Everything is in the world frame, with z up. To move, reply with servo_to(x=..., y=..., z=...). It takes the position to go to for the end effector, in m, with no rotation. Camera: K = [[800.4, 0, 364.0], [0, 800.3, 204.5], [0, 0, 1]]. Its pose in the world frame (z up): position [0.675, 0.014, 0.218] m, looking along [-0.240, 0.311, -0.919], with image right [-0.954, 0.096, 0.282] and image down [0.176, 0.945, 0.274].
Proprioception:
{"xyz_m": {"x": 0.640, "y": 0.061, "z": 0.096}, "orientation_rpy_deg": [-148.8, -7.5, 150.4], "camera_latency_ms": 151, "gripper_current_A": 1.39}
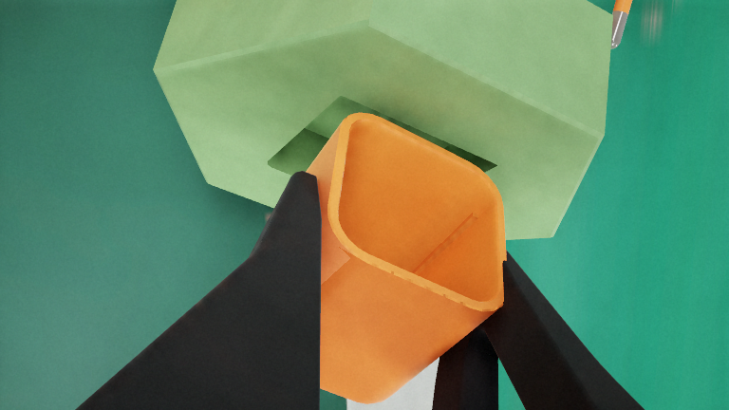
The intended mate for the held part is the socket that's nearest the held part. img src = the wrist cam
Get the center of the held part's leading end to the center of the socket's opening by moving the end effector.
servo_to(x=0.637, y=0.058, z=0.085)
